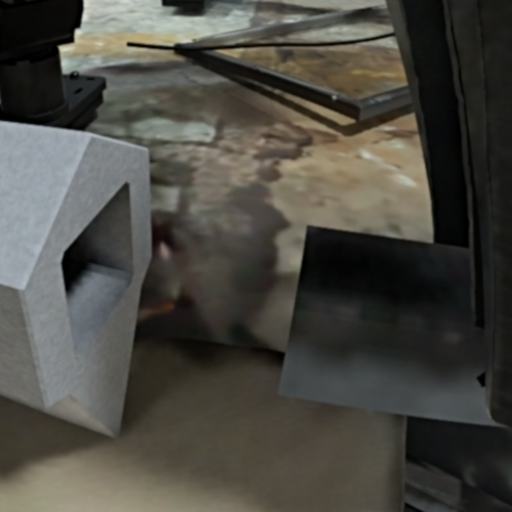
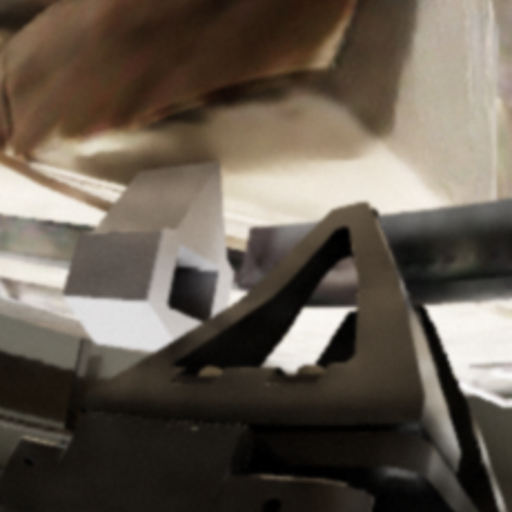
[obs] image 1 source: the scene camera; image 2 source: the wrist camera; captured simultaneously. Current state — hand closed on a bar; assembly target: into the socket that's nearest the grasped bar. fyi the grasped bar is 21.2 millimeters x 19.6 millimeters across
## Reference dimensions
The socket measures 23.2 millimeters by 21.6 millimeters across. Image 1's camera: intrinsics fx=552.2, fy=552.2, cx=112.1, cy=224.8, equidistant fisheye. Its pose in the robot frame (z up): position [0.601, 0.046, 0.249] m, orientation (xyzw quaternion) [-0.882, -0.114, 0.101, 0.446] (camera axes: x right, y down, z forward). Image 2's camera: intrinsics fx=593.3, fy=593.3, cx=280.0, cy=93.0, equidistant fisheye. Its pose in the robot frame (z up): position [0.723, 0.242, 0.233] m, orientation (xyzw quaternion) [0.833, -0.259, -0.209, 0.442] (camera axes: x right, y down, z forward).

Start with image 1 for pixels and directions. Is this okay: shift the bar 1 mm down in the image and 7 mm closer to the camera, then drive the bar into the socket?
No. Tilt the bar's back end 3.6° down in the image and 2.1° closer to the camera, pivoting on its leading end. Then make that move, and slide it straight in.

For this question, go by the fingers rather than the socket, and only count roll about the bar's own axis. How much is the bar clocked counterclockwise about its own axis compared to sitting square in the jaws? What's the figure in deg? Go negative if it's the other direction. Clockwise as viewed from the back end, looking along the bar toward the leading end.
+21.2
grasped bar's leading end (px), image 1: [293, 308]
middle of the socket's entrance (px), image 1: [103, 269]
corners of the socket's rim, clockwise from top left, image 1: [129, 177], [134, 278], [75, 363], [59, 256]
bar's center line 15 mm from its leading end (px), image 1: [385, 322]
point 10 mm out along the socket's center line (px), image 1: [160, 283]
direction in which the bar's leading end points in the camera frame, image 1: [-0.93, -0.14, 0.35]
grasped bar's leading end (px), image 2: [264, 268]
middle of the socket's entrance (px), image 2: [194, 286]
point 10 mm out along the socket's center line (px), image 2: [218, 286]
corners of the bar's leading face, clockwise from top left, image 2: [250, 225], [289, 250], [278, 309], [237, 287]
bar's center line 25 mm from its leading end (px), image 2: [337, 265]
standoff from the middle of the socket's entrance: 30 mm
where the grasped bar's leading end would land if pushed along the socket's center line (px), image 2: [186, 269]
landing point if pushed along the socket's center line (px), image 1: [119, 267]

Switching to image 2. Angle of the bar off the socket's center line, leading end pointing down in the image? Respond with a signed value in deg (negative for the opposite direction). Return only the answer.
0.0

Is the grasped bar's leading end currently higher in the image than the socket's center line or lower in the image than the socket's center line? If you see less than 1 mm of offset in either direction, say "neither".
higher

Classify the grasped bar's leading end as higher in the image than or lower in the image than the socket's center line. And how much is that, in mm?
5 mm higher

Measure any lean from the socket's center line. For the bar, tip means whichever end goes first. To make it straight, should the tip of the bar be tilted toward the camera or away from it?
The tip should be tilted 4.2° toward the camera.
